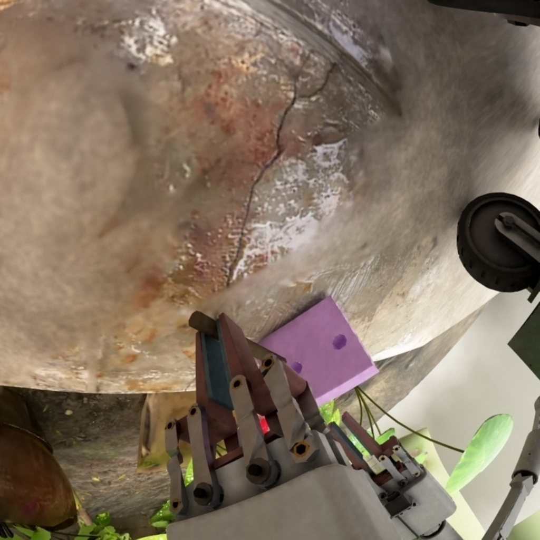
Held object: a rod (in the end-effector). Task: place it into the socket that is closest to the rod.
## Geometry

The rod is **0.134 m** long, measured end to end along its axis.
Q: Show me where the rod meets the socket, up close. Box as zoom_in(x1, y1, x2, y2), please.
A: zoom_in(250, 310, 350, 410)
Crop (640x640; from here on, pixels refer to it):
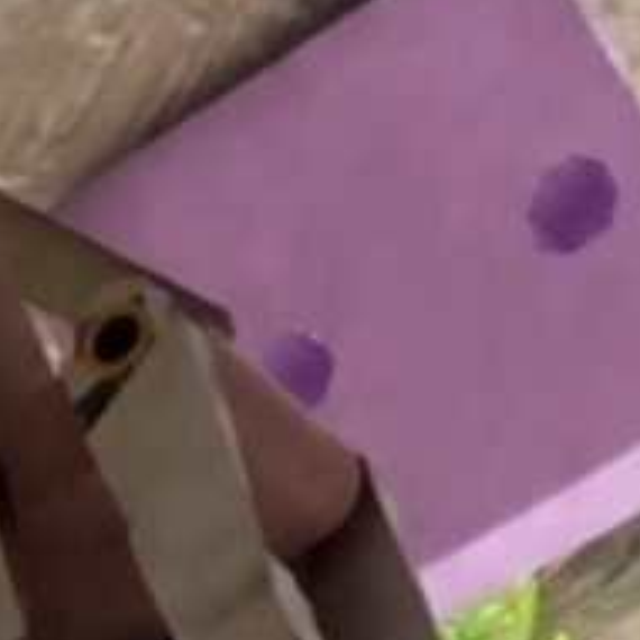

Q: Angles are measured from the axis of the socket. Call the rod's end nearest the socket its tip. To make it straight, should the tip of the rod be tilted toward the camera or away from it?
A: The tip should be tilted 4° toward the camera.

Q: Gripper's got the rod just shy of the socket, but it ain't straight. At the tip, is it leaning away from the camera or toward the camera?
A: Away
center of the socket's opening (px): (288, 378)
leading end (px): (202, 339)
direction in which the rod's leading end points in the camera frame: [0.44, 0.47, 0.76]
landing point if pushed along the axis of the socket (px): (288, 379)
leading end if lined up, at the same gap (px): (202, 337)
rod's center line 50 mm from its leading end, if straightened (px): (31, 256)
